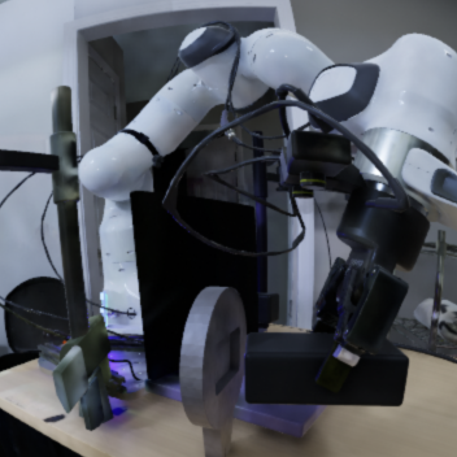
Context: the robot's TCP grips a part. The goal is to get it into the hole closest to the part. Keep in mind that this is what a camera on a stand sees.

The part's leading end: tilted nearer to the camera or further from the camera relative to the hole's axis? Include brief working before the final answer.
If it were straight, the part would be seen about 76° from end-on
It's seen about 88° from end-on
Its back end leans 88 - 76 = 12° further from the camera, so its leading end points nearer to the camera
Answer: Nearer
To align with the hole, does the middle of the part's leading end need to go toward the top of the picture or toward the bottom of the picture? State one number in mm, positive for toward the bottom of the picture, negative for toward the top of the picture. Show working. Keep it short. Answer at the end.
Leading end at (246, 365), hole at (228, 358)
Gap along the axis ≈ 18.8 mm
Pushed straight in, it lands at (226, 363)
Its miss has a component of 4.5 px toward the bottom of the picture
Scale that way ≈ 1.05 px/mm
Offset = 4.5 / 1.05 = 4.3 mm
Answer: -4.3
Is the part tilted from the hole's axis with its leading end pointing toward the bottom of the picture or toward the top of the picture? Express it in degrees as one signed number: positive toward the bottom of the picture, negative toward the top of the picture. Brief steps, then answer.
Leading end at (246, 365)
50 mm back along its center line: (299, 366)
If it were straight, that would be at (298, 372)
The difference has a component of 6.2 px toward the top of the picture
At about 1.1 px/mm, that's 6.2 / 1.1 = 5.6 mm
Its back end leans asin(5.6 / 50) = 6° that way, so its leading end points toward the bottom of the picture
Answer: 6
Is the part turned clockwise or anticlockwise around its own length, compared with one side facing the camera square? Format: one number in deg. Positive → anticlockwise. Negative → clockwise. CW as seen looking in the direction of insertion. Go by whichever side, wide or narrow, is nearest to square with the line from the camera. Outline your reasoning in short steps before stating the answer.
Across its leading end, its midline runs from (245, 342) to (246, 387)
Square to the camera, that would run from (245, 341) to (246, 389)
So it's rolled about 19° anticlockwise
Answer: 19
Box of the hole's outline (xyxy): [215, 325, 240, 397]
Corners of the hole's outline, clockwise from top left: (215, 345), (240, 325), (239, 369), (215, 397)
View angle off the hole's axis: 73°
